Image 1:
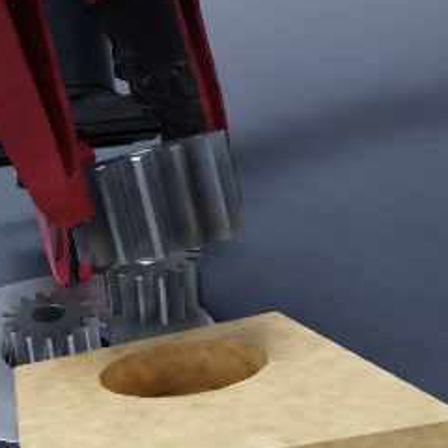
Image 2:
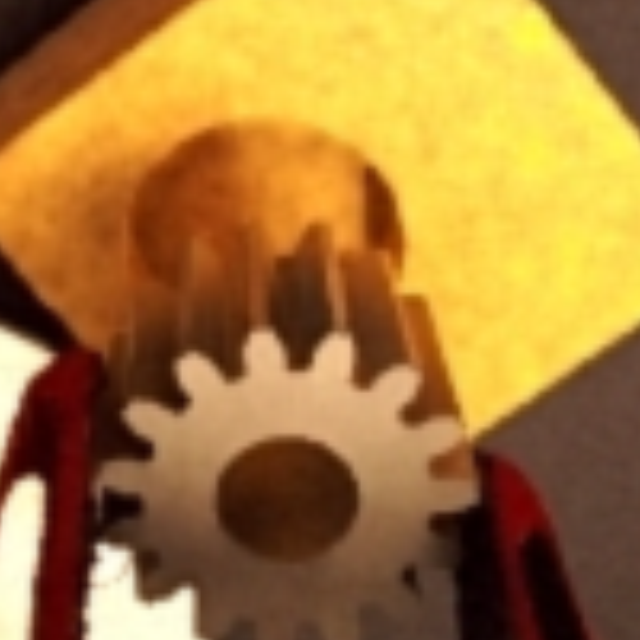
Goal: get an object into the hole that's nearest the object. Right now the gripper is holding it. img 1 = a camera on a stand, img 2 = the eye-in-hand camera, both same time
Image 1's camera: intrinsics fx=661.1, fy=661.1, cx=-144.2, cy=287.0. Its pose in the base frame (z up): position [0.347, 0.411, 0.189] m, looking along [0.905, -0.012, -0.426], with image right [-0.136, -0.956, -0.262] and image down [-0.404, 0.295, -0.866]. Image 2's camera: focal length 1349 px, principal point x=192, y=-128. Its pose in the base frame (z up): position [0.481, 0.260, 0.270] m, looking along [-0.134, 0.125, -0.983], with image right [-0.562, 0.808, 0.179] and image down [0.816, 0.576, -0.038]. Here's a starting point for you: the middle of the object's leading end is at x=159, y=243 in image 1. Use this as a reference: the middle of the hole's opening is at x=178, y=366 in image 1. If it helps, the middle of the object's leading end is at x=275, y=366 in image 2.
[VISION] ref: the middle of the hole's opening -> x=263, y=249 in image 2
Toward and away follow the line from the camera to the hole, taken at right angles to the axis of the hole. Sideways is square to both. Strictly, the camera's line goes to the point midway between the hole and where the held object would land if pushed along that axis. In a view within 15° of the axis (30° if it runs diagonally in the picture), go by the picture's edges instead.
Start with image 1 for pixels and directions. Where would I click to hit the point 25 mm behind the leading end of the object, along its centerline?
x=137, y=154
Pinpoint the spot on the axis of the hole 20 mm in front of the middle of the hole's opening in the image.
x=163, y=299
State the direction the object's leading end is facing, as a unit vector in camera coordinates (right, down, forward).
[0.29, 0.95, 0.12]
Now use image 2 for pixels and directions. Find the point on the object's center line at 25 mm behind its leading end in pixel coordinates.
x=286, y=498
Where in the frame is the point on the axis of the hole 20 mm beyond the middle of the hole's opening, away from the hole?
x=269, y=319
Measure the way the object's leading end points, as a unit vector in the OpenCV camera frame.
[0.01, -0.22, 0.98]
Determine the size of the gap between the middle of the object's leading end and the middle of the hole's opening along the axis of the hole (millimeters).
35.8 mm
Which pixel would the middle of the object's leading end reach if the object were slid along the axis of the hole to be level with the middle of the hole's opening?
x=264, y=234
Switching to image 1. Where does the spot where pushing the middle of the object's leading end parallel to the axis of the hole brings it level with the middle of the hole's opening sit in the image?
x=188, y=366
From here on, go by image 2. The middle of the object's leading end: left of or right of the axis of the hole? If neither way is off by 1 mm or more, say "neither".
neither
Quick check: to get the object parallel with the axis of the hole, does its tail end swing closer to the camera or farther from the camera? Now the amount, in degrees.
Closer, 1°
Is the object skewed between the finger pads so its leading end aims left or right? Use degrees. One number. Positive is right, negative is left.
0
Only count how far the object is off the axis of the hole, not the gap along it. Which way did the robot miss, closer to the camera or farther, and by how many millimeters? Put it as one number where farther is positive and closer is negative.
-2.6 mm
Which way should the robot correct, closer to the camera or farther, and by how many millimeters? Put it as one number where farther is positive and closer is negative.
+2.6 mm
